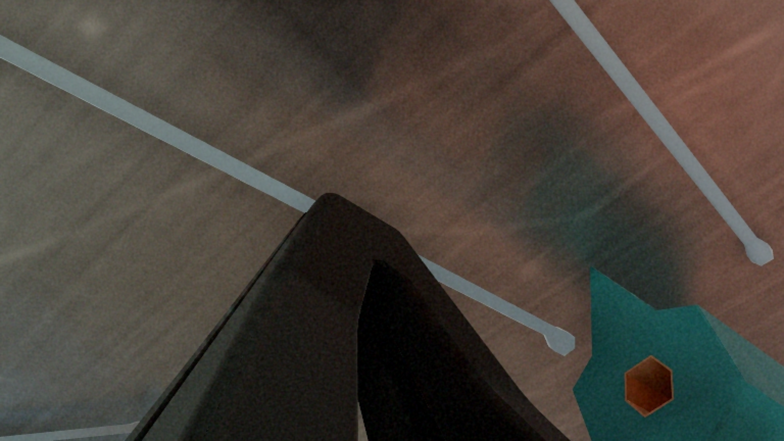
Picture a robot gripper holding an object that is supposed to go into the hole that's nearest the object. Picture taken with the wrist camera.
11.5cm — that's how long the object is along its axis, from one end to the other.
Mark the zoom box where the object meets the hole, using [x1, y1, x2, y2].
[510, 171, 780, 441]
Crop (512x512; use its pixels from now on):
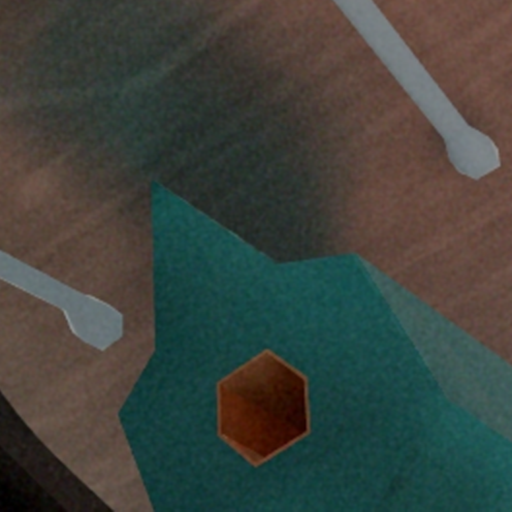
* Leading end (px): [112, 331]
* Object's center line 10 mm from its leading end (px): [48, 298]
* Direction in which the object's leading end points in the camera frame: [0.75, 0.41, 0.52]
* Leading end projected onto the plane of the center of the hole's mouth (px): [135, 344]
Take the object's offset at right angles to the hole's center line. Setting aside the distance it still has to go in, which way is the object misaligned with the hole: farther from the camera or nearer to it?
Farther
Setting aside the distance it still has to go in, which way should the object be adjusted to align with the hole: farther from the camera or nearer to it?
Nearer
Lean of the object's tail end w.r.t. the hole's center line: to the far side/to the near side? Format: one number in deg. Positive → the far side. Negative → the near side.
-4
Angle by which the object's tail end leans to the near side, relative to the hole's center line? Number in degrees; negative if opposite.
4
